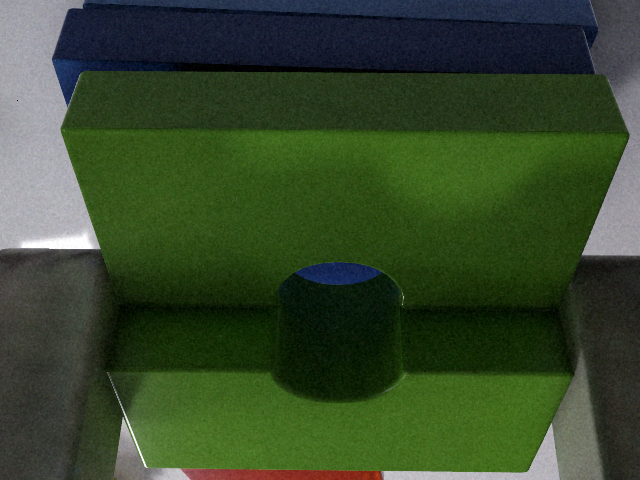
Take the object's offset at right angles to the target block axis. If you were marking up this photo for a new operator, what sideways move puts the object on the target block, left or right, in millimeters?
Left, 3 mm
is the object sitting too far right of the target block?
yes
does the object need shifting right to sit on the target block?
no
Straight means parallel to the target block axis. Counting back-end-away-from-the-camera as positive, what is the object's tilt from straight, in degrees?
-6 degrees
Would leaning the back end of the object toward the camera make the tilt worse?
Yes
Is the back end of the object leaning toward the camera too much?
Yes
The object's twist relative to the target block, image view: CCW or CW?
CCW
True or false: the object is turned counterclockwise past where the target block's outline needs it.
True
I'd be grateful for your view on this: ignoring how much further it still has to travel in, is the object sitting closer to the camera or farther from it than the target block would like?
closer
